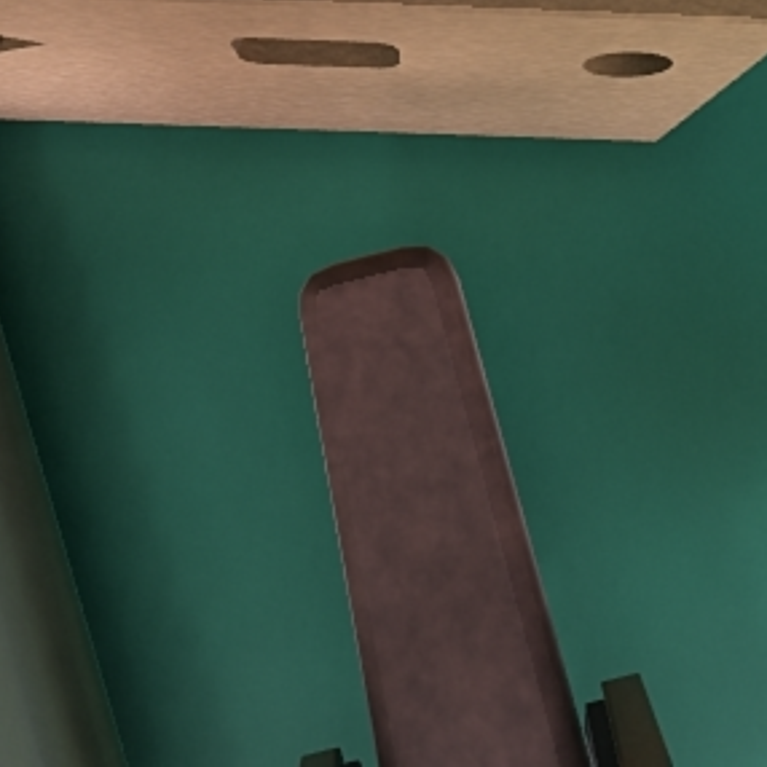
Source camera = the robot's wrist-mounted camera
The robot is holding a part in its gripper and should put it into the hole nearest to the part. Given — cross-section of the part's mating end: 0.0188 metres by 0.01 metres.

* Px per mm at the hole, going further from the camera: 2.4
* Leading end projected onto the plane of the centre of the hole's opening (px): [380, 67]
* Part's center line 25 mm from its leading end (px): [419, 479]
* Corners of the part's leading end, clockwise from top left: [297, 271], [430, 237], [438, 241], [316, 272]
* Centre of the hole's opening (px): [317, 53]

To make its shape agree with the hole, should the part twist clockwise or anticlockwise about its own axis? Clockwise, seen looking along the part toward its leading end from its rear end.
Clockwise

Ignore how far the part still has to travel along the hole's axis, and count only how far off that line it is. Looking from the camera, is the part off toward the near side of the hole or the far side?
Far side

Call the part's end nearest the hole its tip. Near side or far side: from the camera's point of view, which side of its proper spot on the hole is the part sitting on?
Far side
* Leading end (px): [370, 255]

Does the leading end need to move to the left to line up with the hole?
Yes

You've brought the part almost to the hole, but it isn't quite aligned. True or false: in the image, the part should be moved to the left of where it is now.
True
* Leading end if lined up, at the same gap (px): [303, 250]

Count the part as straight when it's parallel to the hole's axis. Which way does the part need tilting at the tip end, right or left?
Right

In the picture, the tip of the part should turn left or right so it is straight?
right
